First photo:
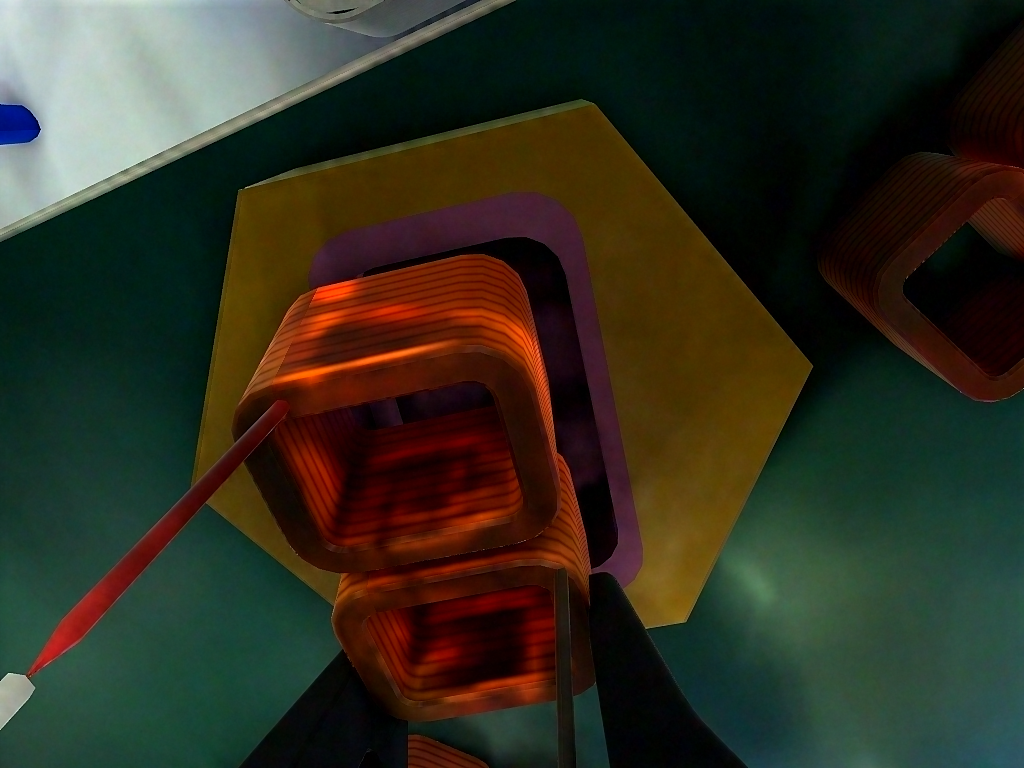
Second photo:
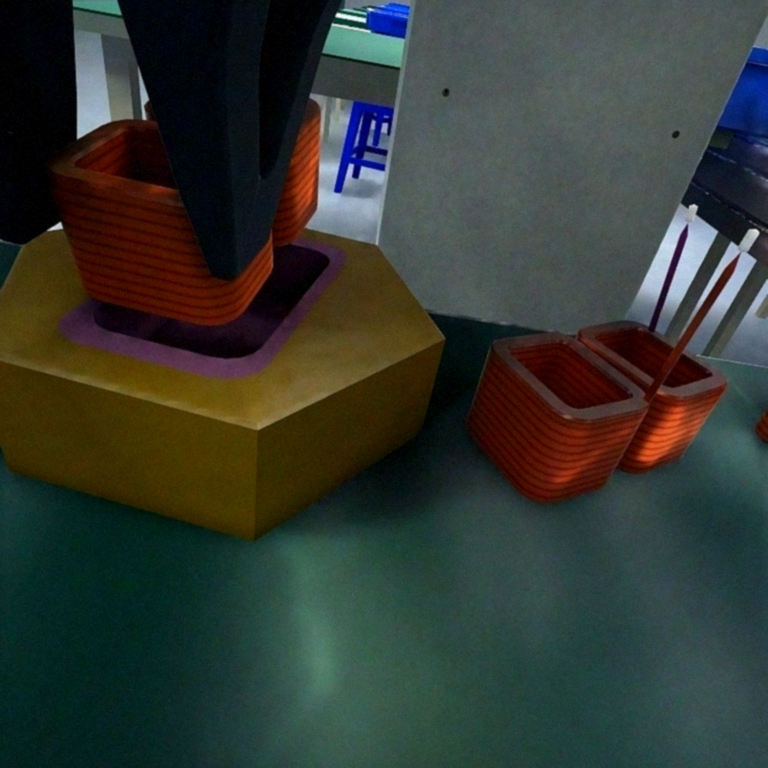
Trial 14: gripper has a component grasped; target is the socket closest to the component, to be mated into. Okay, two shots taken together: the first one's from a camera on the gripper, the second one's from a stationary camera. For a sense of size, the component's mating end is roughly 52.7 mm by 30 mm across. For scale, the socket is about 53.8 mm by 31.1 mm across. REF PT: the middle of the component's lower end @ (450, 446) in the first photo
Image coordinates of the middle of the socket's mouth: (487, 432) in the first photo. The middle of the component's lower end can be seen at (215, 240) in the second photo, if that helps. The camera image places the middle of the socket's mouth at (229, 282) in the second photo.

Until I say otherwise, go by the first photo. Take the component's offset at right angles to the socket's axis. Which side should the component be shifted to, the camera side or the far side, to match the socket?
The far side, 0.8 mm.
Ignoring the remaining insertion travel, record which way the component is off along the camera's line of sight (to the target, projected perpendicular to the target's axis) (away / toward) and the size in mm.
Toward, 0.8 mm
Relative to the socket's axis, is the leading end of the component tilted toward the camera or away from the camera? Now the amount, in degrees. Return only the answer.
9° toward
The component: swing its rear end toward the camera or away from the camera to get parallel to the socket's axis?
toward
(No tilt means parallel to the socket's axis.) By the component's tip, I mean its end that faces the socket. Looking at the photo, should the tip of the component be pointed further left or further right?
It should be pointed further right.
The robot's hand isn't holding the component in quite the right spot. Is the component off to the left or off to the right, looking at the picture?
It's off to the left.
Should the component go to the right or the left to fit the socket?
It should go to the right.
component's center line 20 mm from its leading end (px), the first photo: (441, 553)
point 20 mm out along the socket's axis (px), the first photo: (479, 506)
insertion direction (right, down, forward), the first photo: [0.02, -0.38, 0.92]
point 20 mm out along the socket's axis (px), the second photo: (228, 185)
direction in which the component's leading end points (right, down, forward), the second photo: [-0.12, 0.70, 0.70]
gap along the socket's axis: 7.4 mm
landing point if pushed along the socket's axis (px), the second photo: (216, 273)
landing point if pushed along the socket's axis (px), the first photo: (455, 422)
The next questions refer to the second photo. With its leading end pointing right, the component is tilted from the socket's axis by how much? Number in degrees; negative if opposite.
4
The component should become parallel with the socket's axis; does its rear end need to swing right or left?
right
